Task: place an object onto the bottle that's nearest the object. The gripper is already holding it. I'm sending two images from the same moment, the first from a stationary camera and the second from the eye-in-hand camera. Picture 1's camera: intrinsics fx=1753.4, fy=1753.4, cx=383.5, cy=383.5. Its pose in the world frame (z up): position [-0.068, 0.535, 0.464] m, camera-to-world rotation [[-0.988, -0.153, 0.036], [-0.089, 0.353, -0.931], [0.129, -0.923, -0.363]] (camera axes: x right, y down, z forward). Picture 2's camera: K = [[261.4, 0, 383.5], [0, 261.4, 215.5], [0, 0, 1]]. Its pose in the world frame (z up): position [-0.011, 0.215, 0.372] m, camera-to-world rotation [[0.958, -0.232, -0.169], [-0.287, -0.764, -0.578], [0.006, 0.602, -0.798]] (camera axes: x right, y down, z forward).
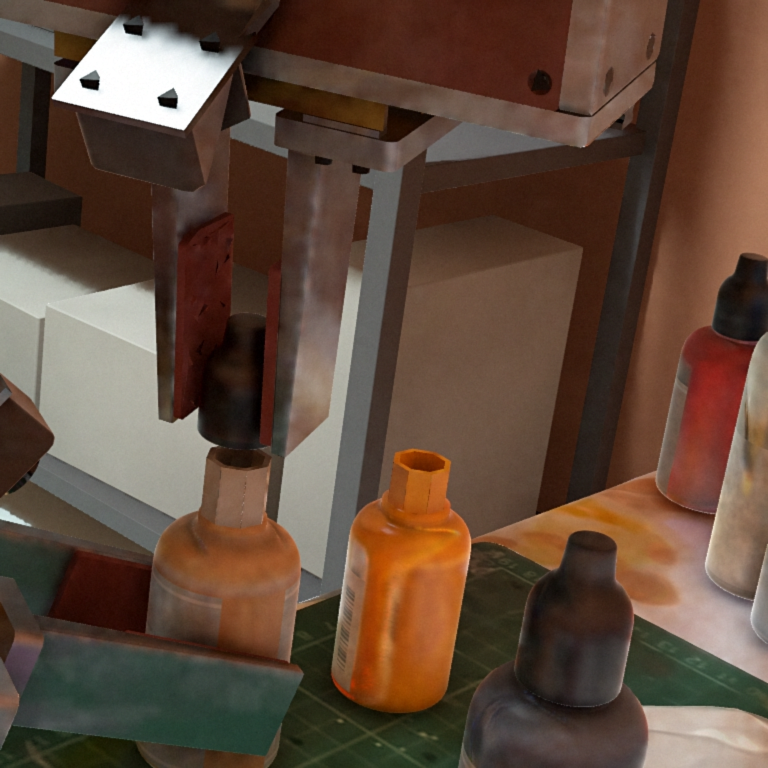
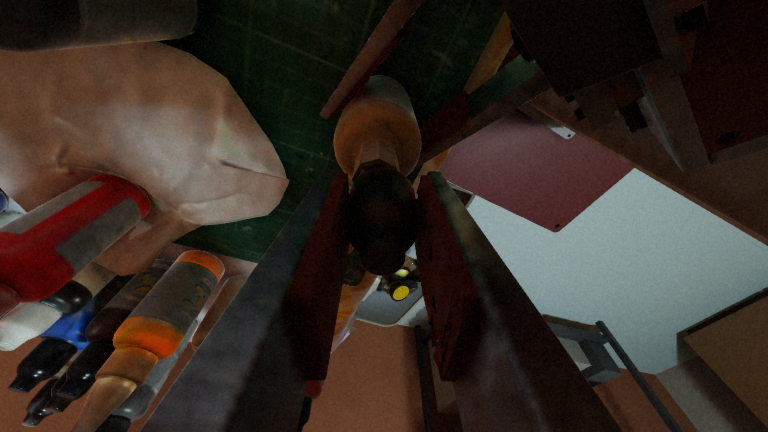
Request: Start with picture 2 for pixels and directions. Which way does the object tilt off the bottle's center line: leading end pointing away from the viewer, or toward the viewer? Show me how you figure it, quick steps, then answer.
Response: If it were straight, the object would be seen about 33° from end-on
It's seen about 30° from end-on
Its back end leans 33 - 30 = 3° toward the viewer, so its leading end points away from the viewer
Final answer: Away
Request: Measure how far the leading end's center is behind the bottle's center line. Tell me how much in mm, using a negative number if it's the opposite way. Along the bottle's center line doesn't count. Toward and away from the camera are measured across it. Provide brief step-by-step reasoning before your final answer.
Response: Picture 2: leading end at (382,197), bottle at (376,181)
Picture 1: leading end at (240,431), bottle at (239,456)
Let g be the gap along the axis, d the offset away from picture 2's camera, and s the offset to the right in picture 2
s ≈ 1.7 mm
In picture 2 it looks 4.7 mm out along the axis: 0.49 g + 0.87 d - 0.02 s = 4.7
In picture 1 it looks 5.7 mm out along the axis: 0.91 g + 0.37 d + 0.17 s = 5.7
Solving: g = 4.8 mm, d = 2.7 mm
Final answer: 2.7
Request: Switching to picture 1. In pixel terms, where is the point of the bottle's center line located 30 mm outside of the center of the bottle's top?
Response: (252,331)
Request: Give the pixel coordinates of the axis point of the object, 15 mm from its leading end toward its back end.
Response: (245,370)
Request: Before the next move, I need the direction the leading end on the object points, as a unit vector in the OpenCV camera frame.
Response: [-0.11, 0.90, 0.41]
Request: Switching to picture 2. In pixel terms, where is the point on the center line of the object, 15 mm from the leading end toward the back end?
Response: (382,226)
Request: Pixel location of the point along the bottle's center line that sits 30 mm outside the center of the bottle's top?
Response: (374,250)
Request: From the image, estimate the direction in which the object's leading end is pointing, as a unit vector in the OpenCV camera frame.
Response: [0.00, -0.56, 0.83]
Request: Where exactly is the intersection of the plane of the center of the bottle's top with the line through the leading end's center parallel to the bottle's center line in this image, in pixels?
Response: (382,188)
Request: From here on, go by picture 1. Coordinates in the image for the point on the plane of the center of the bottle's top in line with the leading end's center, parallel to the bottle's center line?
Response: (237,451)
